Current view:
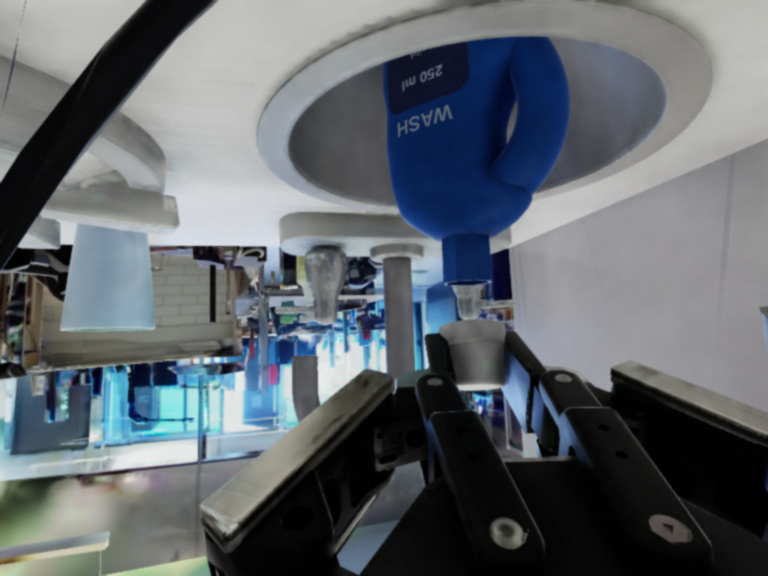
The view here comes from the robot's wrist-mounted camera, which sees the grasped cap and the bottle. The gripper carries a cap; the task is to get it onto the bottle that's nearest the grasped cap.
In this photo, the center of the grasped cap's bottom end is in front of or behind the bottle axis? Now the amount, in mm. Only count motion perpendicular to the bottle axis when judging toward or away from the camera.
Hard to tell from this view: probably between 17.0 mm in front and 2.0 mm in front. A closer look or another angle would help.
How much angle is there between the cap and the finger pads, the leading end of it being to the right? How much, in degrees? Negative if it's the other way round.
1
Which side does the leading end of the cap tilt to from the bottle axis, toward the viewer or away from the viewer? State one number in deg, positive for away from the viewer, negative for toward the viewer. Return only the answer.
13
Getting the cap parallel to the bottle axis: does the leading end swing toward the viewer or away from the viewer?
Toward
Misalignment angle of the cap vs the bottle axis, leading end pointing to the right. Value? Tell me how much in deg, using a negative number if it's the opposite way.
-1
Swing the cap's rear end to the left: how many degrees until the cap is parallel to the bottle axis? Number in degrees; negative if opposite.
1
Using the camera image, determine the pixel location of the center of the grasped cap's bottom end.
[471, 327]
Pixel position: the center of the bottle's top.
[467, 283]
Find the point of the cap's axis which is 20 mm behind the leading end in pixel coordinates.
[475, 379]
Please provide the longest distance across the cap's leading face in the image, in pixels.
66 px
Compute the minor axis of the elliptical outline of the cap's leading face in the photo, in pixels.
16 px
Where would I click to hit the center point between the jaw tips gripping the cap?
[469, 353]
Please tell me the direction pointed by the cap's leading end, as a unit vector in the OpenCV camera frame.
[-0.01, -0.94, 0.33]
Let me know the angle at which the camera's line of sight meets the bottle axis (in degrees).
83°
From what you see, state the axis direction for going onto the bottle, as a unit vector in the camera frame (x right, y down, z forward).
[-0.03, -0.99, 0.12]
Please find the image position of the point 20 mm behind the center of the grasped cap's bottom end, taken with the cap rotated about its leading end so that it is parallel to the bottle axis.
[474, 379]
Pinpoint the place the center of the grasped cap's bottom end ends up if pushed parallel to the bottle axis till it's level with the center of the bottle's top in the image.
[468, 281]
